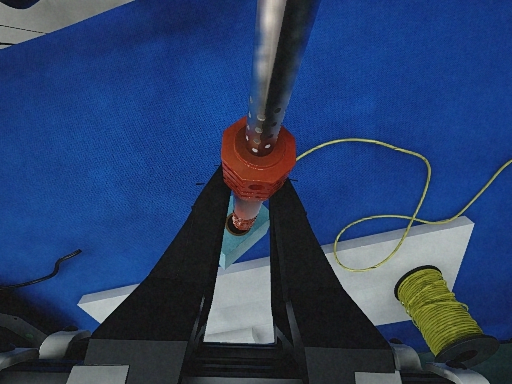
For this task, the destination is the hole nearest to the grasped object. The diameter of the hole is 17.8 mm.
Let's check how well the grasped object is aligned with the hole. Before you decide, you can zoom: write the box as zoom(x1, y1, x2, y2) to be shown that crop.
zoom(190, 150, 300, 260)
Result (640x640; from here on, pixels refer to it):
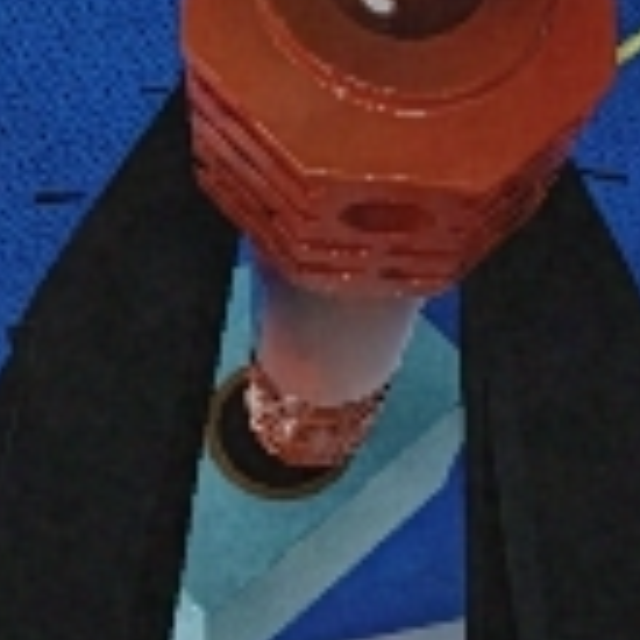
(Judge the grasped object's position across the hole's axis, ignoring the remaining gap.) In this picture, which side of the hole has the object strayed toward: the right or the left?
It has strayed toward the right.
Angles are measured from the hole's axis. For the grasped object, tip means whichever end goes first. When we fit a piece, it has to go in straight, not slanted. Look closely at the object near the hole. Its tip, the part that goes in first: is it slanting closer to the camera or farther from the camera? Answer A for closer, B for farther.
B
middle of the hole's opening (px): (282,426)
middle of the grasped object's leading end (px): (311,406)
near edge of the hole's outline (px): (271,486)
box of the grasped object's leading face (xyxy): [249, 346, 374, 468]
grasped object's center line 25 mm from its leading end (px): (322,358)
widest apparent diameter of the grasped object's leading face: 126 px
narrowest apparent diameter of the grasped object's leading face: 122 px
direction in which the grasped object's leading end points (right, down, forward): [-0.10, 0.34, 0.94]
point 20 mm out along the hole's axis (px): (292,362)
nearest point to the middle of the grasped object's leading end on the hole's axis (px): (286,401)
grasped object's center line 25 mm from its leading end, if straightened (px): (328,318)
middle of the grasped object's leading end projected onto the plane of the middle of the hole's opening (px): (306,431)
